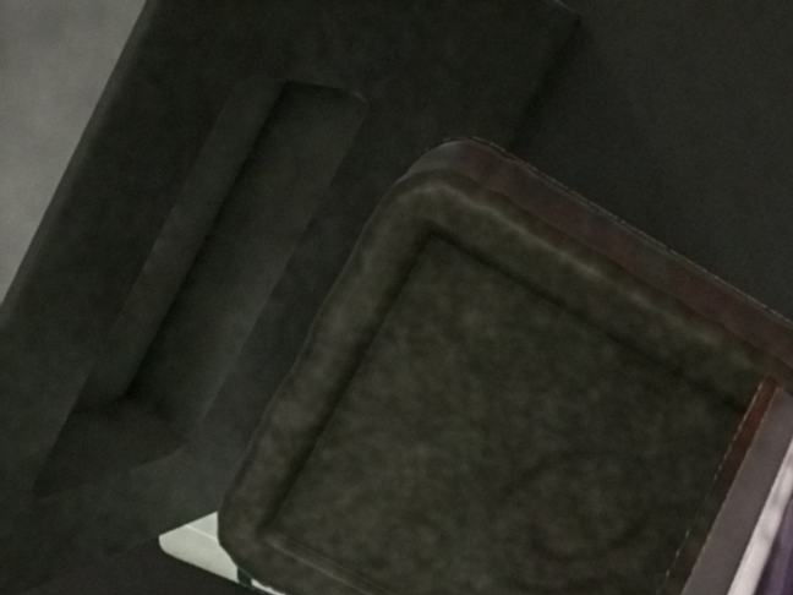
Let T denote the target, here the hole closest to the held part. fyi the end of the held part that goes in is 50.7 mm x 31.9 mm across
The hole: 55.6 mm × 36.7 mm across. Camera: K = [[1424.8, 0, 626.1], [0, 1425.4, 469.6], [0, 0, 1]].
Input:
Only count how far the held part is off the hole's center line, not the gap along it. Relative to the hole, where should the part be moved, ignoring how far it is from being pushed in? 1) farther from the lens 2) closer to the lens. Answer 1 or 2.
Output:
1
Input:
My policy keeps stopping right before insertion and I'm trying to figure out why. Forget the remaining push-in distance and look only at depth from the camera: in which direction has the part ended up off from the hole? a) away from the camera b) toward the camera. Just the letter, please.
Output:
b
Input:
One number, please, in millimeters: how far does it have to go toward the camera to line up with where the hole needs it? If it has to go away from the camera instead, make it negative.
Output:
-10.4 mm
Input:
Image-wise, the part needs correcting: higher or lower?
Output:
Lower
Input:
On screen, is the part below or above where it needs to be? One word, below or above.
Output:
above
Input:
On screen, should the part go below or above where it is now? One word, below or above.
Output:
below
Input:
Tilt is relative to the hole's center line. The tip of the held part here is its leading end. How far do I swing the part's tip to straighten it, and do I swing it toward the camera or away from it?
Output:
14.8°, away from the camera
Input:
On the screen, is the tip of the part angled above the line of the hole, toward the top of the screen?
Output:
No
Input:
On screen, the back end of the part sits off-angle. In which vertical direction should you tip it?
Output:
Down
